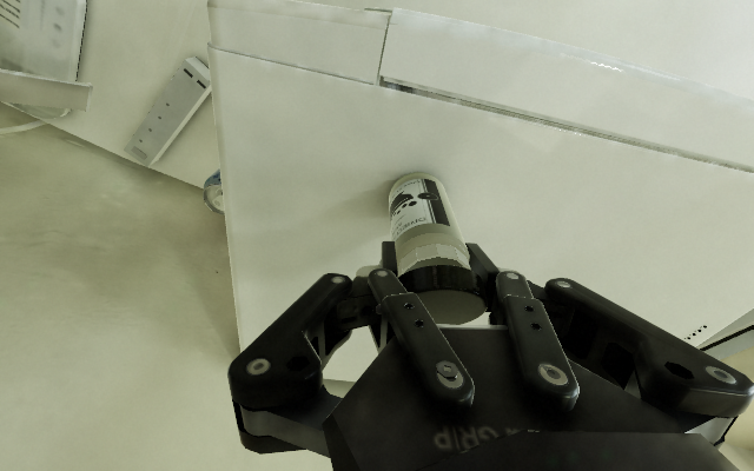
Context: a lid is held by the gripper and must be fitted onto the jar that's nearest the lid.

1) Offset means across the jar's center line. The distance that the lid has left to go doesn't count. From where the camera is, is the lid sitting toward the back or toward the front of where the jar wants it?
front
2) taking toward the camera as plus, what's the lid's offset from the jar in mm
+2.7 mm
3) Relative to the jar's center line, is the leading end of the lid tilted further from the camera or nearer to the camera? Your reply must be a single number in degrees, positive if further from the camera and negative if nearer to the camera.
-14
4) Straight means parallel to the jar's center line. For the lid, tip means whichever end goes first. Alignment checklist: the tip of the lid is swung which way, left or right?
right
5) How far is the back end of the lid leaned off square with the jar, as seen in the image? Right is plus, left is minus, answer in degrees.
-5°
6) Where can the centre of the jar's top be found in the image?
(434, 283)
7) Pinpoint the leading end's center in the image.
(436, 288)
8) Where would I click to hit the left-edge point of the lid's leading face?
(392, 293)
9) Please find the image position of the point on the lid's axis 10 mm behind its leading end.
(438, 307)
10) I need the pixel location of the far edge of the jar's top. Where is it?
(439, 306)
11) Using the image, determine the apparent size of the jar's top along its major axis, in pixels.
75 px
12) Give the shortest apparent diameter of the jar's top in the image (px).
51 px
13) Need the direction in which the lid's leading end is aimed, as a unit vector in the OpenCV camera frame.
[0.02, -0.79, 0.61]
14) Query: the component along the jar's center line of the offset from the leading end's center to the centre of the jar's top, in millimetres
6.2 mm
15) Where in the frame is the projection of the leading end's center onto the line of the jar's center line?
(436, 292)
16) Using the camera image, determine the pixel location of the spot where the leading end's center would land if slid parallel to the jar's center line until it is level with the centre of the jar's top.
(434, 279)
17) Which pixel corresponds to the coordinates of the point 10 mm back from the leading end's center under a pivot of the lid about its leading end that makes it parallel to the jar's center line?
(439, 304)
